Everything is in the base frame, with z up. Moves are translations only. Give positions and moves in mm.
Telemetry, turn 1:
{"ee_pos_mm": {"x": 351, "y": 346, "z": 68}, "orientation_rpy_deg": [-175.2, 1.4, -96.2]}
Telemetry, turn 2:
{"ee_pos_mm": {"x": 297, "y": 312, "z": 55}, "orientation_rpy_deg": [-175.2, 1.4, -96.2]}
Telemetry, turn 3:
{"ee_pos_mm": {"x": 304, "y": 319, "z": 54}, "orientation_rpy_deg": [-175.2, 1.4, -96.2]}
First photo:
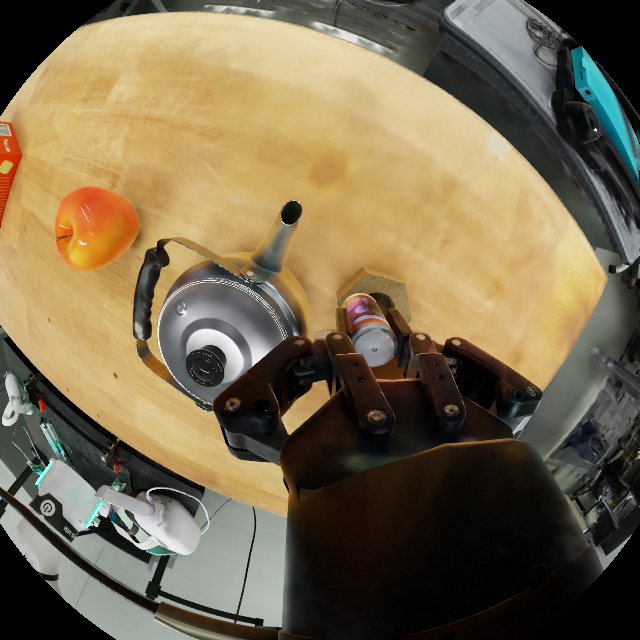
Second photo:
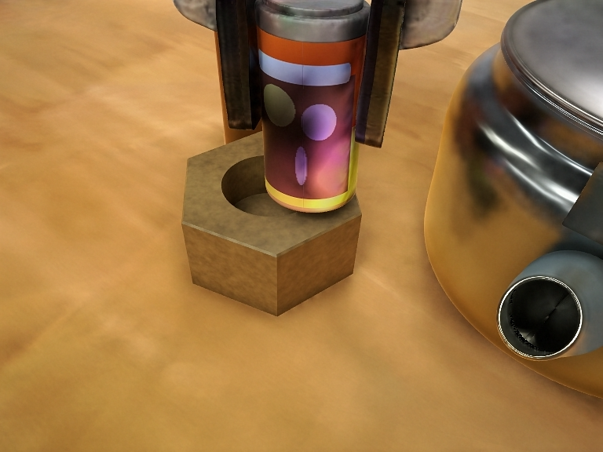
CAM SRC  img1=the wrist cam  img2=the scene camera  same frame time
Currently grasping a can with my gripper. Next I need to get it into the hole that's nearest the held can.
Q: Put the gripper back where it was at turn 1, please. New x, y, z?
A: {"x": 351, "y": 346, "z": 68}
